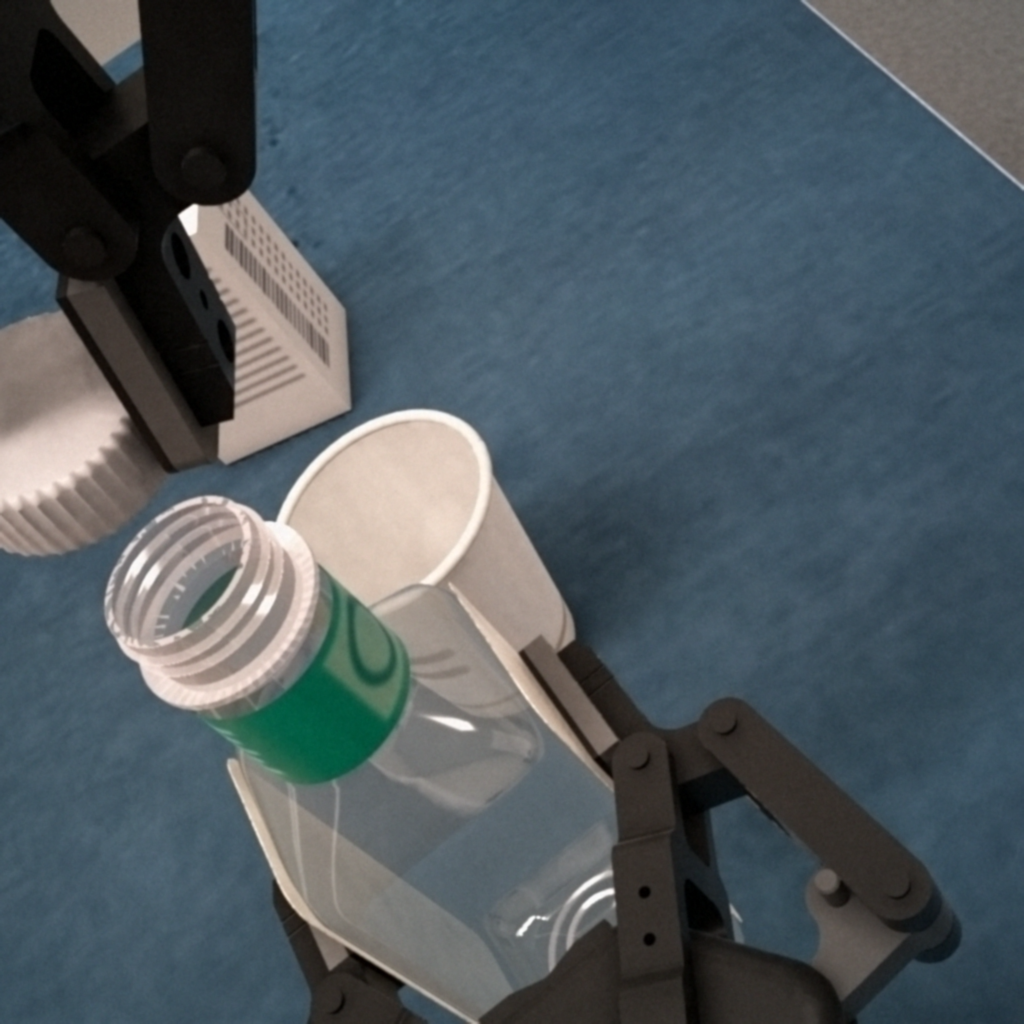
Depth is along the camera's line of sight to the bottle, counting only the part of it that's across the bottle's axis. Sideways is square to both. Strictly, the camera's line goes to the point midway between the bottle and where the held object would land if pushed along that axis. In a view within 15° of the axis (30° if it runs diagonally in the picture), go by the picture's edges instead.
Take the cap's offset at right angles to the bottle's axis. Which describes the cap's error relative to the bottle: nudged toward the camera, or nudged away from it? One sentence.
It's nudged toward the camera.
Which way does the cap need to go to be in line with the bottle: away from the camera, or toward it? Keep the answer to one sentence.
It needs to go away from the camera.
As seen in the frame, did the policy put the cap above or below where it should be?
Above
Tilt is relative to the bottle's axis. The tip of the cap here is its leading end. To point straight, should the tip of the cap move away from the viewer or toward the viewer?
toward
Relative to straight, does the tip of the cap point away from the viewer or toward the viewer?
away
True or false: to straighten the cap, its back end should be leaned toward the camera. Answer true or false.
false
